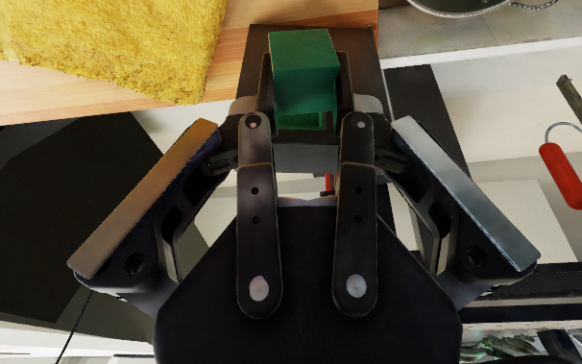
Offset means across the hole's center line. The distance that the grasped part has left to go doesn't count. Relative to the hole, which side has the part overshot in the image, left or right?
Right
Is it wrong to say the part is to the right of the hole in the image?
No
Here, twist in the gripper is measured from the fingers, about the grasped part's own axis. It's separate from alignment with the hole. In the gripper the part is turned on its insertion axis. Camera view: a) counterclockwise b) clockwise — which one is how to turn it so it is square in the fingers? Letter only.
b
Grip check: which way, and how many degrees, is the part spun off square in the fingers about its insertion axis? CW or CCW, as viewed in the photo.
CCW 8.3°
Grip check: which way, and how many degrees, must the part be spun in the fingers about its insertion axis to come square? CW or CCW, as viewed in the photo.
CW 8.3°
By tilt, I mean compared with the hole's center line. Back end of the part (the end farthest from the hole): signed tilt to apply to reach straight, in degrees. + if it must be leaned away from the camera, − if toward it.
-4.0°
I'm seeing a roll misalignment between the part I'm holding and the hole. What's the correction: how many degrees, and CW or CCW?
9.0° CW
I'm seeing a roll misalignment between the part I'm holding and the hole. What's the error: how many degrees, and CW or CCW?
9.0° CCW
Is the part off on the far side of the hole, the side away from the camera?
No
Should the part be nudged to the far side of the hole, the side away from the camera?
Yes
